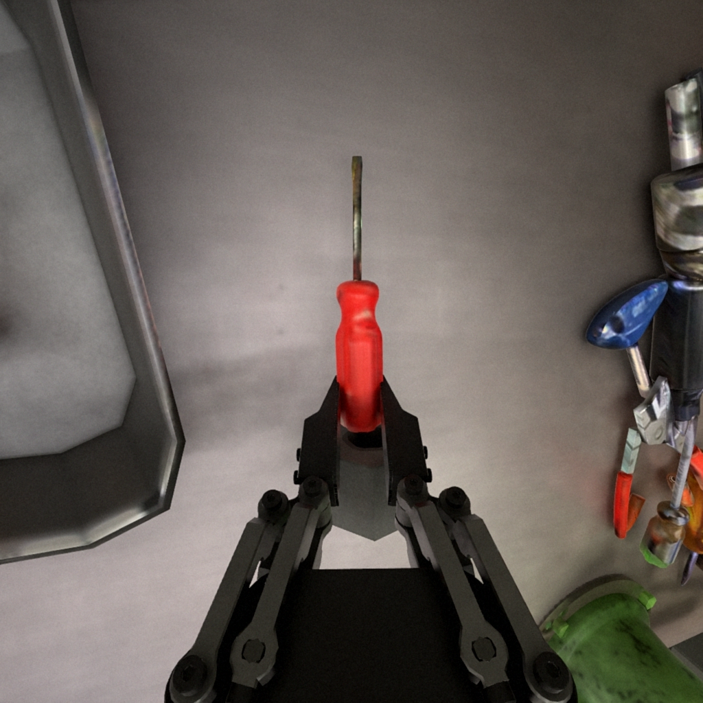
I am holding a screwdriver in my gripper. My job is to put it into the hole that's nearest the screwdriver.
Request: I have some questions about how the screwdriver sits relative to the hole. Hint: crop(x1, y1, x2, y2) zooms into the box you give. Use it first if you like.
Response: crop(240, 270, 460, 490)
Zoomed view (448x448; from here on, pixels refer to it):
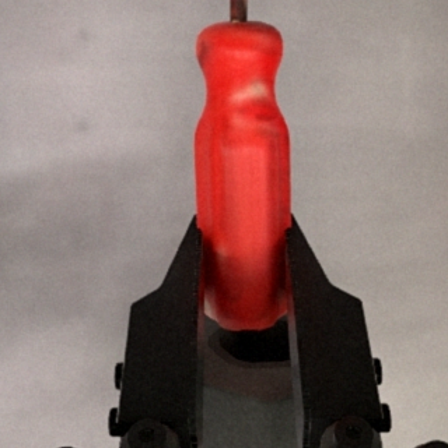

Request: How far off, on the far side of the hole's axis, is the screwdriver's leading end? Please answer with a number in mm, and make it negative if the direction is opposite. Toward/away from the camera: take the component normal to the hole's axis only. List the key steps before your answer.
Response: Leading end at x=246, y=319, hole at x=264, y=339
Gap along the axis ≈ 8.5 mm
Pushed straight in, it lands at x=247, y=351
Its miss has a component of 11.7 px toward the camera
Scale that way ≈ 2.06 px/mm
Offset = 11.7 / 2.06 = 5.7 mm
Answer: -5.7

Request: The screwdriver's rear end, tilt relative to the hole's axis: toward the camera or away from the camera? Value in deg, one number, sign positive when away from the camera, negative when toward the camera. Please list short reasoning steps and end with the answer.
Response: If it were straight, the screwdriver would be seen about 63° from end-on
It's seen about 63° from end-on
Its rear end leans 63 - 63 = 0°
Answer: 0

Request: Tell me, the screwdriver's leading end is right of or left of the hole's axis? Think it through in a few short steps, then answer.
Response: Leading end at x=246, y=319, hole at x=264, y=339
Gap along the axis ≈ 8.5 mm
Pushed straight in, it lands at x=247, y=351
Its miss has a component of 17.3 px left
Scale that way ≈ 4.2 px/mm
Offset = 17.3 / 4.2 = 4.1 mm
Answer: left
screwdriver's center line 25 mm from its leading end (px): x=244, y=217
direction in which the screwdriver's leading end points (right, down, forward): [0.03, 0.96, 0.27]
